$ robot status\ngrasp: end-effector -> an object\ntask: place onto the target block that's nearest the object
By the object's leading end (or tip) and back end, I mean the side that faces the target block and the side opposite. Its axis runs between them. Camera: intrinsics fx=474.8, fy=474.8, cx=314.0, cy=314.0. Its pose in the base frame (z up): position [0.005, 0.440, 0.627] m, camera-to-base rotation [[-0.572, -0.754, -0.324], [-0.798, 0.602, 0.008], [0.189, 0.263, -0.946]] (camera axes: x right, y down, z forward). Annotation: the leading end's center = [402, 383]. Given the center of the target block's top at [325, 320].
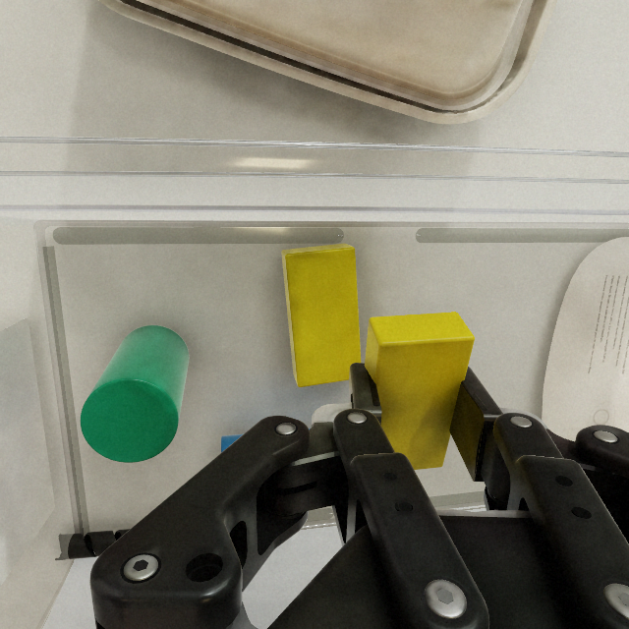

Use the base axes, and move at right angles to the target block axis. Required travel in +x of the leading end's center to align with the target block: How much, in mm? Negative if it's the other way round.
20.0
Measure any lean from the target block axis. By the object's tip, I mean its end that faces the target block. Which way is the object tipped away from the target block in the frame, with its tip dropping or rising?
rising
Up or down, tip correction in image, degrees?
Down 18°
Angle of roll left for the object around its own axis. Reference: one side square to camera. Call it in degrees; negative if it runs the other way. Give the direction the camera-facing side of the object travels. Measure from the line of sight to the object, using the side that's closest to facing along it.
-24
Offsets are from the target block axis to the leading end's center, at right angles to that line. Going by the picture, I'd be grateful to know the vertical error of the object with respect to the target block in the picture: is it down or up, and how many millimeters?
Down, 11.7 mm
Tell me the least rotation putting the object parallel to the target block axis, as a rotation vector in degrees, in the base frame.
[13, 13, 0]
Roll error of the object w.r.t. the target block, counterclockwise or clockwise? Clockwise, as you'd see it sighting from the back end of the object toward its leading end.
clockwise
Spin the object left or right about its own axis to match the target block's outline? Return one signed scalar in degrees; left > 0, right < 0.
2
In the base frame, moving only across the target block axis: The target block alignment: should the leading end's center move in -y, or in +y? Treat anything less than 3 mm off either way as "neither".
+y
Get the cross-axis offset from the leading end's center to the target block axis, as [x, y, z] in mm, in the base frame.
[20.0, 8.0, 0.0]
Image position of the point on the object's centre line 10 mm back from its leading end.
[411, 403]
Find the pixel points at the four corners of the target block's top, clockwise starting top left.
[284, 254], [356, 246], [363, 379], [297, 389]
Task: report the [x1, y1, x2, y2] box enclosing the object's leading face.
[356, 310, 457, 444]
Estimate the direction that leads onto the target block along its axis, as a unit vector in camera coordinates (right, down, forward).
[-0.19, -0.26, 0.95]
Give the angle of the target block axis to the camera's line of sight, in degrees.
20°
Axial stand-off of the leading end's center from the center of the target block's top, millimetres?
44.5 mm
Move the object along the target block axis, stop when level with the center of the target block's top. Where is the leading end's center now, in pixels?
[365, 343]
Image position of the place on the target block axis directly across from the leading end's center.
[353, 355]
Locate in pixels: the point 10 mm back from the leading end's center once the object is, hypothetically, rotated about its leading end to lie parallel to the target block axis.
[413, 395]
